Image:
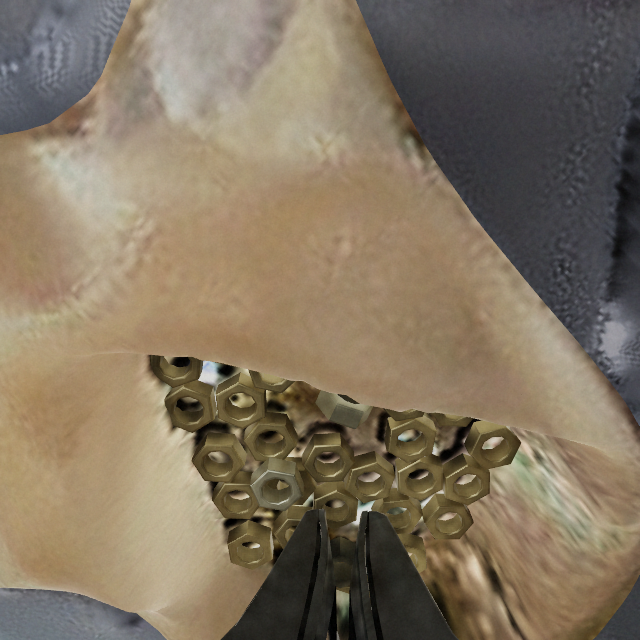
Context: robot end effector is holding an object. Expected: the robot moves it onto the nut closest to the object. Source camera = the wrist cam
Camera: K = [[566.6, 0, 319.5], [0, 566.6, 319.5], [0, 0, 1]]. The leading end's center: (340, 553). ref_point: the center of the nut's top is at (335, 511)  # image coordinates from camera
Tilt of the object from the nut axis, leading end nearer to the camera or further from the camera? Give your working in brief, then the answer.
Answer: If it were straight, the object would be seen about 45° from end-on
It's seen about 53° from end-on
Its rear end leans 53 - 45 = 8° further from the camera, so its leading end points nearer to the camera
Answer: nearer
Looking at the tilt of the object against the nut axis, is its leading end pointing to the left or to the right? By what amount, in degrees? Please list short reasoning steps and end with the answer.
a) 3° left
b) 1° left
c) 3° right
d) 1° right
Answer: Leading end at (340, 553)
10 mm back along its center line: (340, 607)
If it were straight, that would be at (343, 601)
The difference has a component of 3.9 px to the left
At about 6.34 px/mm, that's 3.9 / 6.34 = 0.6 mm
Its rear end leans asin(0.6 / 10) = 3° that way, so its leading end points to the right
Answer: c
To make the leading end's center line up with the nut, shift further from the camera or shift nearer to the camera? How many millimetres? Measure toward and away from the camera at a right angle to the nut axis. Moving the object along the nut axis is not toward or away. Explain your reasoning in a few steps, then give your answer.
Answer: Leading end at (340, 553), nut at (335, 511)
Gap along the axis ≈ 5.5 mm
Pushed straight on, it lands at (338, 530)
Its miss has a component of 19.0 px further from the camera
Scale that way ≈ 4.33 px/mm
Offset = 19.0 / 4.33 = 4.4 mm
Answer: 4.4 mm nearer
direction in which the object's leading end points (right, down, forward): [0.04, -0.50, 0.86]
